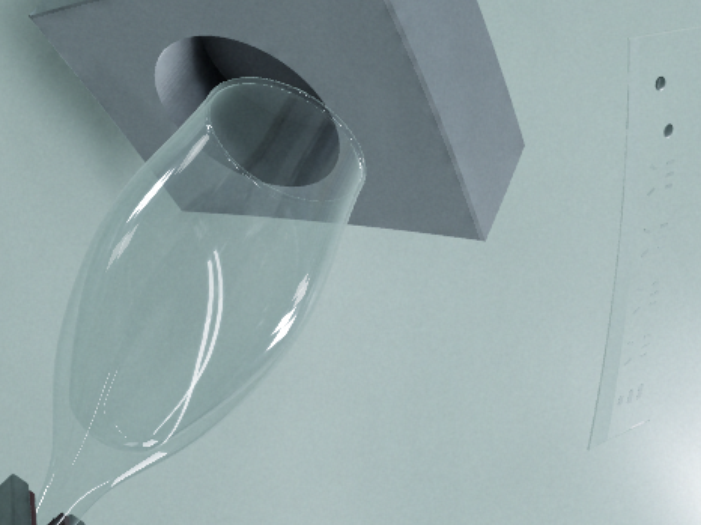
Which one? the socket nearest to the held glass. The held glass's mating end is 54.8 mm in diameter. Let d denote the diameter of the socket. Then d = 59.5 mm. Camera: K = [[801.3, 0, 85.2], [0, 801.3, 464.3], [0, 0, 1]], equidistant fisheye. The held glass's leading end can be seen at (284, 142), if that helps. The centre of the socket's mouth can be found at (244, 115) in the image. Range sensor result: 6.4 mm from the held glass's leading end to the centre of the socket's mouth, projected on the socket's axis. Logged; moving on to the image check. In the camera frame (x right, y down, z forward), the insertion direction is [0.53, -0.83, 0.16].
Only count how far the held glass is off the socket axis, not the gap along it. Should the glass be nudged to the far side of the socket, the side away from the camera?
Yes

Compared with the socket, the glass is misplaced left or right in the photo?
Right

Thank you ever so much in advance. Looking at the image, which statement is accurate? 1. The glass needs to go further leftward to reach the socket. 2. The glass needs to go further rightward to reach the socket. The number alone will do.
1

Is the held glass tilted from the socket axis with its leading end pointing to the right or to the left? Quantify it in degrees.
0°

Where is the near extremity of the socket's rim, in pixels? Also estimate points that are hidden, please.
(278, 59)

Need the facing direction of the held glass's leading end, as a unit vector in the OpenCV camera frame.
[0.52, -0.84, 0.16]

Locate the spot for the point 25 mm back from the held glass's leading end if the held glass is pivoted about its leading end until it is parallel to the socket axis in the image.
(243, 206)

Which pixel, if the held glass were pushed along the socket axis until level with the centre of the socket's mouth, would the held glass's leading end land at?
(294, 127)

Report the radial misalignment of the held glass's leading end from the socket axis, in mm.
16.0
